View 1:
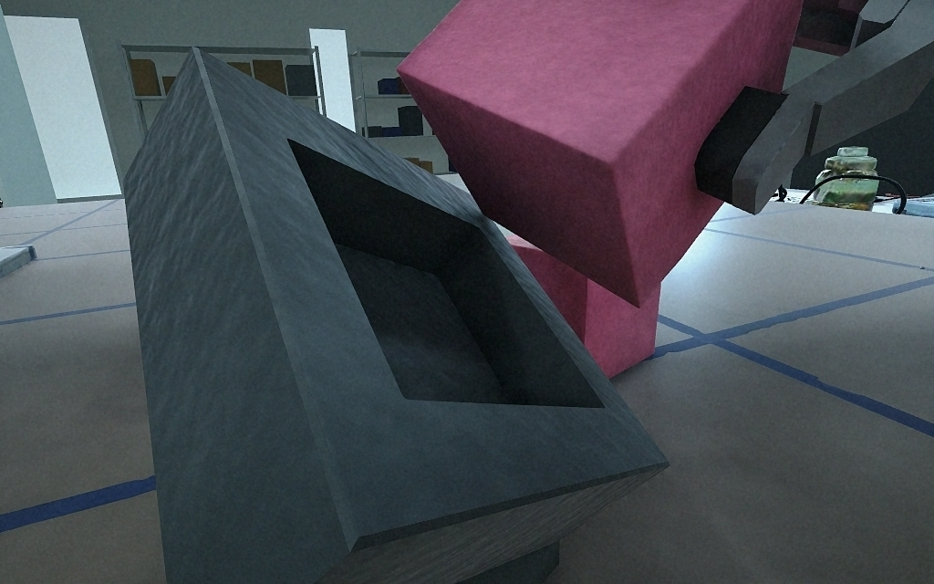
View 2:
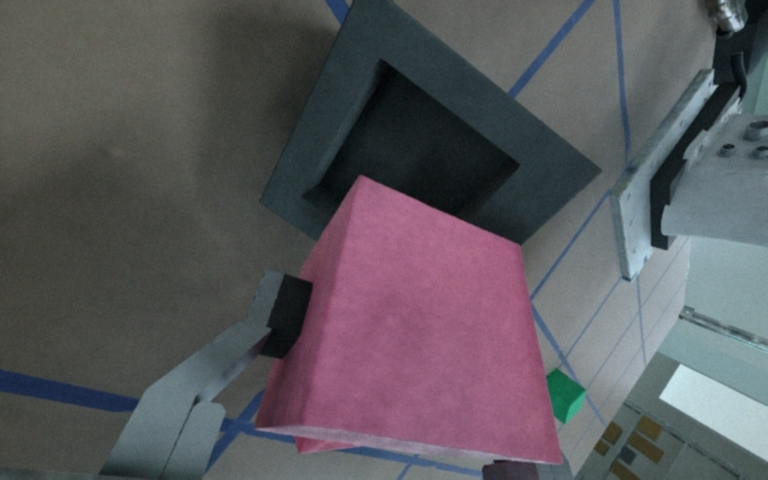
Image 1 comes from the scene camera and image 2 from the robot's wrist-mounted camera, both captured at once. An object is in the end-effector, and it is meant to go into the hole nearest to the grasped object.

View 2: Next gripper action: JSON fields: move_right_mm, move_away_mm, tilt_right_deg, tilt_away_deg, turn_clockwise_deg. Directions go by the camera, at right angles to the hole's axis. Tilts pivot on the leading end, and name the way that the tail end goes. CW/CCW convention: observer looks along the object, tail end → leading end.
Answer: {"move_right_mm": -10.1, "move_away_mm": -20.3, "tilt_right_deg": -13, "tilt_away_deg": -25, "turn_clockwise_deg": 3}
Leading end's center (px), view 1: (525, 199)
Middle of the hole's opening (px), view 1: (456, 281)
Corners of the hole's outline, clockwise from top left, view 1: (286, 137), (479, 227), (605, 407), (404, 405)
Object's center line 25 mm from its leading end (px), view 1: (590, 123)
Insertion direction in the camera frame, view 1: [-0.64, 0.67, 0.37]
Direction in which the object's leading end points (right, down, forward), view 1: [-0.64, 0.76, -0.11]
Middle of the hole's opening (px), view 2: (400, 182)
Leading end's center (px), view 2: (399, 255)
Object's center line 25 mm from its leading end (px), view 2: (393, 319)
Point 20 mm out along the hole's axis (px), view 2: (391, 197)
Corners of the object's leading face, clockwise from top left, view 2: (357, 170), (520, 243), (422, 302), (302, 264)
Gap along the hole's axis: 19 mm
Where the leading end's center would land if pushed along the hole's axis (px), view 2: (405, 234)
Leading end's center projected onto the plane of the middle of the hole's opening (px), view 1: (474, 253)
